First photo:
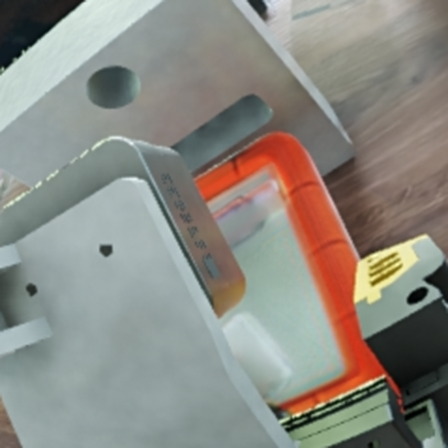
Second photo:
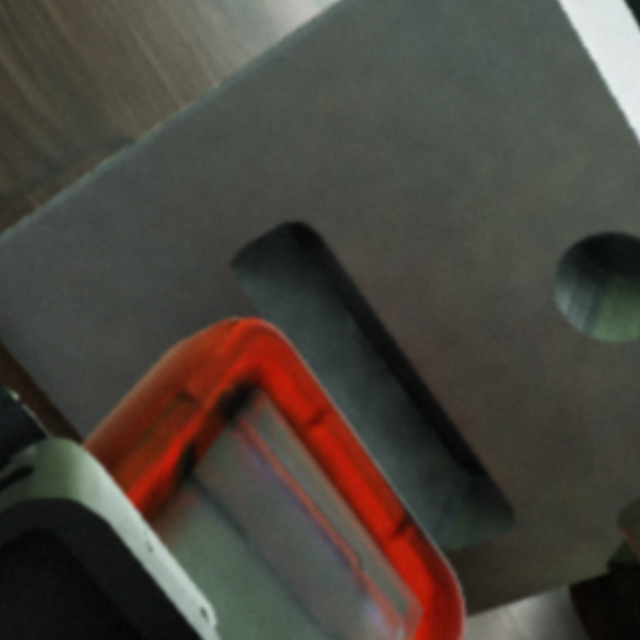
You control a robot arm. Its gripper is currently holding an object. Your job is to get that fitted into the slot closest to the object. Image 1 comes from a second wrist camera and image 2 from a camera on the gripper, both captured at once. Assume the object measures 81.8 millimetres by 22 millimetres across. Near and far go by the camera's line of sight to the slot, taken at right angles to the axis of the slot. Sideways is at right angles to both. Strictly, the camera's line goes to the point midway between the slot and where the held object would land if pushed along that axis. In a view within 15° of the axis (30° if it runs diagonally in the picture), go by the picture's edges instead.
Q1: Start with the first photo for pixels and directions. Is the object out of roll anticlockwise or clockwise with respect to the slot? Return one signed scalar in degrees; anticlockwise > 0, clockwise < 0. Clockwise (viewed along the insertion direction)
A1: -1
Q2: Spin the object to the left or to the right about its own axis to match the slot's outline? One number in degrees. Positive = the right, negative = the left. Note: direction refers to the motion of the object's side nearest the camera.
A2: -1
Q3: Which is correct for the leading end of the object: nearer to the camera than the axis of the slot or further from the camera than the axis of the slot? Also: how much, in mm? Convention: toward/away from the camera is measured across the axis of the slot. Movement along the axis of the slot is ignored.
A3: 5.6 mm further
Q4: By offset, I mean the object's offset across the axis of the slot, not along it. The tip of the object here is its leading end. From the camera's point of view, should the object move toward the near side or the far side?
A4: Toward the near side.
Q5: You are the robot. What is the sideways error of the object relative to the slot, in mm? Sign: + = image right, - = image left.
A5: +8.1 mm
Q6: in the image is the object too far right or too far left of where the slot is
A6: too far right
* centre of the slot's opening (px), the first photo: (193, 152)
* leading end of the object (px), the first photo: (219, 176)
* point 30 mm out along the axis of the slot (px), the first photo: (208, 201)
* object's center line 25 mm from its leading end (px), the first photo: (233, 219)
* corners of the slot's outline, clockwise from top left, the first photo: (113, 185), (252, 90), (277, 115), (142, 204)
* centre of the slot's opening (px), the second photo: (377, 397)
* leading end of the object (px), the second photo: (339, 467)
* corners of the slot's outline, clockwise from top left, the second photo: (220, 259), (303, 211), (525, 525), (441, 556)
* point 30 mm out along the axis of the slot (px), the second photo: (329, 481)
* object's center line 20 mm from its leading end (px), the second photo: (303, 528)
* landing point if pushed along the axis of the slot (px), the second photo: (360, 429)
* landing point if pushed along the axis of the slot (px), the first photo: (212, 154)
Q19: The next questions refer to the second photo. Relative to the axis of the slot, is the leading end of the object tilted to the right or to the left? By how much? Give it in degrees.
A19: 0°
